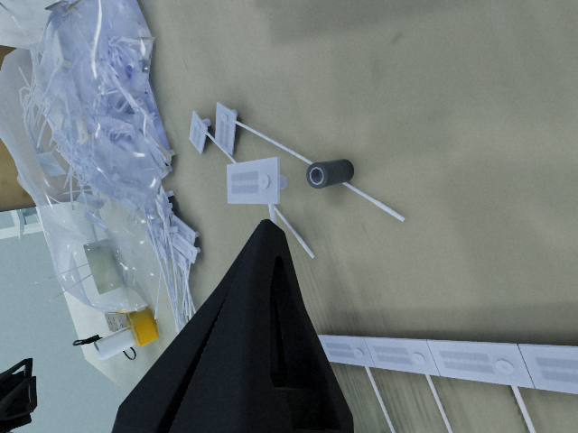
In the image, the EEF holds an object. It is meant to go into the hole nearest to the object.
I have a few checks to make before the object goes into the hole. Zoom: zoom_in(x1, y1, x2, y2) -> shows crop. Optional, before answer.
zoom_in(230, 140, 340, 250)
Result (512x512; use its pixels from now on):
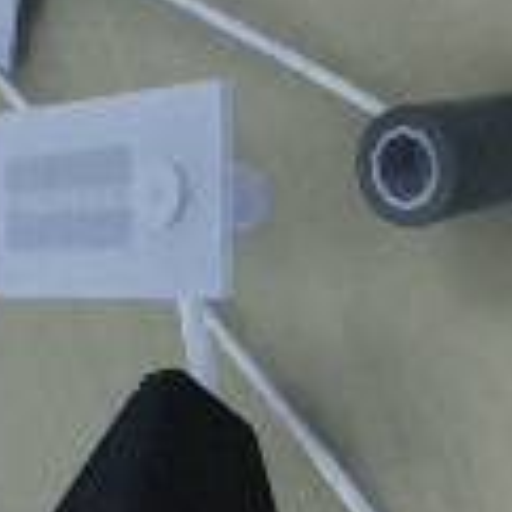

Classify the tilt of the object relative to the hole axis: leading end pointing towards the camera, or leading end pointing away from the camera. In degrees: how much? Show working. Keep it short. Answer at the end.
If it were straight, the object would be seen about 44° from end-on
It's seen about 46° from end-on
Its tail end leans 46 - 44 = 2° away from the camera, so its leading end points towards the camera
Answer: towards, 2°

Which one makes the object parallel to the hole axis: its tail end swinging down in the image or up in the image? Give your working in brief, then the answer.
Leading end at (246, 197)
10 mm back along its center line: (171, 193)
If it were straight, that would be at (175, 211)
The difference has a component of 17.9 px up in the image
At about 10.49 px/mm, that's 17.9 / 10.49 = 1.7 mm
Its tail end leans asin(1.7 / 10) = 10° that way, so its leading end points down in the image
Answer: down

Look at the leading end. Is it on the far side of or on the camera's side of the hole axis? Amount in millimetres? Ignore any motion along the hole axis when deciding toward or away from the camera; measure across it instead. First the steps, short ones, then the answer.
Leading end at (246, 197), hole at (404, 168)
Gap along the axis ≈ 27.1 mm
Pushed straight in, it lands at (405, 167)
Its miss has a component of 1.2 px towards the camera
Scale that way ≈ 6.96 px/mm
Offset = 1.2 / 6.96 = 0.2 mm
Answer: camera's side, 0.2 mm
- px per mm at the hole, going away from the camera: 7.0
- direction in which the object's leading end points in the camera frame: [0.70, -0.05, 0.71]
